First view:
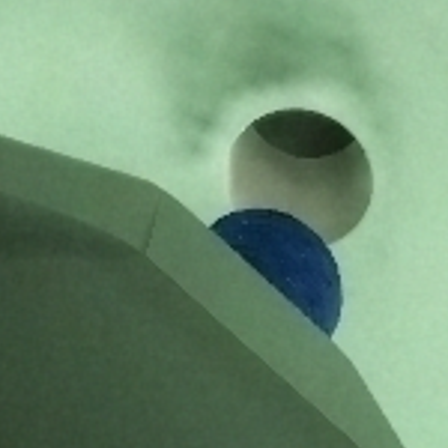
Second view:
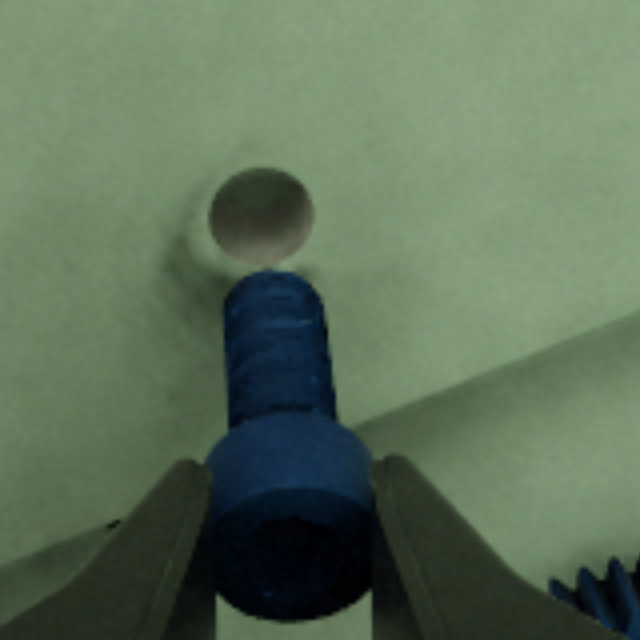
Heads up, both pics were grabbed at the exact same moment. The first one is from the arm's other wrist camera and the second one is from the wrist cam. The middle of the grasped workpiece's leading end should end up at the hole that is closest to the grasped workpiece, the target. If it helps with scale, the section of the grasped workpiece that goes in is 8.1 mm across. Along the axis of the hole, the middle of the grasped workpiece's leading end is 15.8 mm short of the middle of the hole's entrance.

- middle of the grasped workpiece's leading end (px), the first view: (263, 286)
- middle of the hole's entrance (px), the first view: (297, 180)
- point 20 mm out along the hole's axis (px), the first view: (278, 353)
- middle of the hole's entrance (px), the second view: (262, 218)
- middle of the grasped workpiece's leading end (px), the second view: (273, 311)
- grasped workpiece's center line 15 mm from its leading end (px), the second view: (284, 433)
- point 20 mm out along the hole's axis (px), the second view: (278, 314)
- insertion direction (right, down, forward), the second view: [-0.06, -0.35, 0.93]
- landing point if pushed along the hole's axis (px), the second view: (261, 235)
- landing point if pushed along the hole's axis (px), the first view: (281, 159)

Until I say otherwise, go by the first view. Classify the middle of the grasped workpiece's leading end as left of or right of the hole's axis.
left

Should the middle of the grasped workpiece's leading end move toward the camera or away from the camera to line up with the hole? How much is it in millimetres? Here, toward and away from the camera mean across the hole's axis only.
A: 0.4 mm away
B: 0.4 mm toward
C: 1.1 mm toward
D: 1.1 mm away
D

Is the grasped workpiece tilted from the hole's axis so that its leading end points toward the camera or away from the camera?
away

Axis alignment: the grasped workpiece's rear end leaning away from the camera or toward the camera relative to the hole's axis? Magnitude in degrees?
toward, 9°

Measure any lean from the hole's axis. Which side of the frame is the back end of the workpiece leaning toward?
Left

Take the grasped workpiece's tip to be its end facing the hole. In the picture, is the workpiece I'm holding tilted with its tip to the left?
No

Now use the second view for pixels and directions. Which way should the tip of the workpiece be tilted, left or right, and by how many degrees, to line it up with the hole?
Left, 3 degrees

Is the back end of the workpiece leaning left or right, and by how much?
Left, 3°

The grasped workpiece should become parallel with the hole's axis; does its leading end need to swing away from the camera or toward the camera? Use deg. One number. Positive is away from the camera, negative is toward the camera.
11

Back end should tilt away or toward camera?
toward
